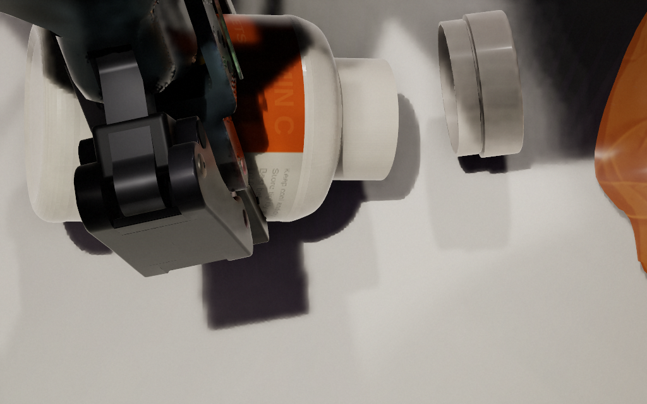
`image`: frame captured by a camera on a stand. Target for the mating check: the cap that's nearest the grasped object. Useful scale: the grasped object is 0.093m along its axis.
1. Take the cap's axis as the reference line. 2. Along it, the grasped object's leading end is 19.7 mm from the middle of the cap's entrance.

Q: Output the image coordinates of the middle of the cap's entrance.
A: (448, 89)

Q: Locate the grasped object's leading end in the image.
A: (380, 119)

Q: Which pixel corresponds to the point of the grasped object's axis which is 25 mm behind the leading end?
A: (290, 118)

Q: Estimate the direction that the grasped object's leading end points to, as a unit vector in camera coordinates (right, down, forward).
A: [0.97, 0.00, 0.25]

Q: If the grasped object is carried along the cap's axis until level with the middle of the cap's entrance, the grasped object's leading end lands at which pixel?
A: (453, 110)

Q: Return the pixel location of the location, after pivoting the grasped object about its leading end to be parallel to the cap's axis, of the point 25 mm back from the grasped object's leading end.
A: (288, 131)

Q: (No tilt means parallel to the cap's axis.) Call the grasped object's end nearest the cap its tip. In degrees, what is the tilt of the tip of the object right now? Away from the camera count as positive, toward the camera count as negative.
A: +13°

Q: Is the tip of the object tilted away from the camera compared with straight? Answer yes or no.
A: yes

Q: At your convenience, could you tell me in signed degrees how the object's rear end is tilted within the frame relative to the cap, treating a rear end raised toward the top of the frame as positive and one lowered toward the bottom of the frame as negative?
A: +8°

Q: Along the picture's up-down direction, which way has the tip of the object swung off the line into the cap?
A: Downward

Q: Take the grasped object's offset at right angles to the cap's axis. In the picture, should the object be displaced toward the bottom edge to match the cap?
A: No

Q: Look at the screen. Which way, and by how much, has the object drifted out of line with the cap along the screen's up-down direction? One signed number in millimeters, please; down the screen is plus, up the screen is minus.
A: +6 mm

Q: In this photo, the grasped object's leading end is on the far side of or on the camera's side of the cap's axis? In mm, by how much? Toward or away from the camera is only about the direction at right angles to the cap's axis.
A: Can't tell exactly from this view: somewhere between 10 mm to the camera's side and 2 mm to the far side. A closer look or another angle would help.
